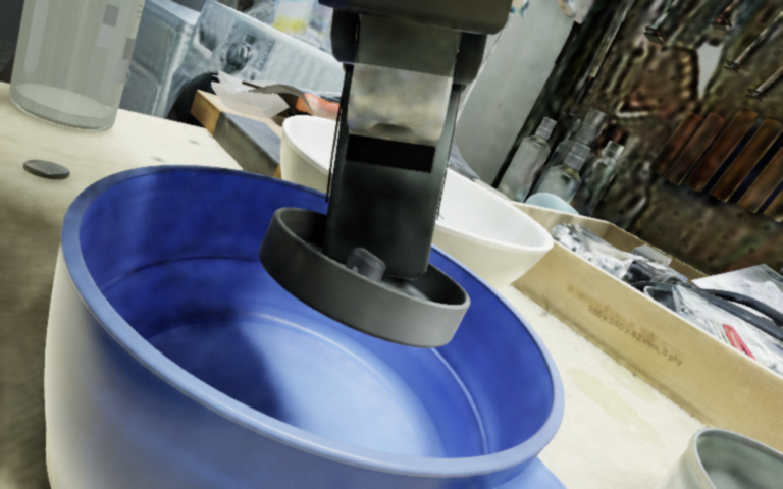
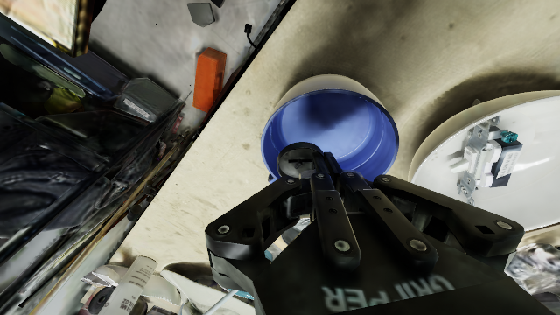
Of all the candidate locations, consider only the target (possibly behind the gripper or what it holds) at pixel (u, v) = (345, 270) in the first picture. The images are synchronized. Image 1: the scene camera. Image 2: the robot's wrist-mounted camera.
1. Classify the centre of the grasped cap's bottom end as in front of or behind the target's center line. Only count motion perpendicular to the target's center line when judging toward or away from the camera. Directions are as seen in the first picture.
In front

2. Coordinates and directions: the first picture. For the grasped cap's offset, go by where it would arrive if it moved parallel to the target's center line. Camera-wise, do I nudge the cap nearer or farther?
farther

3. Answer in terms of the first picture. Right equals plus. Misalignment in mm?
3.9 mm

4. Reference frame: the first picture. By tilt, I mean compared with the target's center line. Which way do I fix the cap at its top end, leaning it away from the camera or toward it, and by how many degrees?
Toward the camera, 8°

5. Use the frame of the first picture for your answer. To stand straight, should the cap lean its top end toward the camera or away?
toward

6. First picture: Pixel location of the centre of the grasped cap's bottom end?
(357, 291)

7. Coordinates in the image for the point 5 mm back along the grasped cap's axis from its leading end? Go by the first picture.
(368, 267)

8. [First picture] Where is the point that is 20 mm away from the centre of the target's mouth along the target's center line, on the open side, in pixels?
(380, 191)

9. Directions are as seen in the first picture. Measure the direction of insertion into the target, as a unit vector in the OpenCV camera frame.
[-0.41, 0.86, 0.31]

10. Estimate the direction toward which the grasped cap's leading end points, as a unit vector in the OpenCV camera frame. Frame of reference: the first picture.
[-0.43, 0.89, 0.17]

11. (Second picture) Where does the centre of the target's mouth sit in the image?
(325, 154)

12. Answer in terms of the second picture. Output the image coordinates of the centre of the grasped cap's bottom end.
(300, 160)

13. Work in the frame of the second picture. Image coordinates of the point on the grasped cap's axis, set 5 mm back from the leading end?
(301, 164)

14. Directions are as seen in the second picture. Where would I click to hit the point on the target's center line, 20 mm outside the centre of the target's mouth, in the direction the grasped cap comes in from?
(326, 171)

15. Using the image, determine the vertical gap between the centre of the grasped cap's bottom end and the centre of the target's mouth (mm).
5.6

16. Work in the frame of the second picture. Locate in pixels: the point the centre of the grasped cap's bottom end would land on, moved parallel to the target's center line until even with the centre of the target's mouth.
(301, 156)

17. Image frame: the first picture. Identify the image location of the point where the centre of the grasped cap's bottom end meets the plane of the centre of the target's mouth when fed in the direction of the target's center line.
(345, 316)

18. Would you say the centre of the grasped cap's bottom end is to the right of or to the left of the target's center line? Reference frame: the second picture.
Left

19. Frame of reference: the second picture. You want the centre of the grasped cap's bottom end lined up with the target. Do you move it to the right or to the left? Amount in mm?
19.9 mm right

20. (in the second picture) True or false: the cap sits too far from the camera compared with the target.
True

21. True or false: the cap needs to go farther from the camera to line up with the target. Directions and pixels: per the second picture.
False
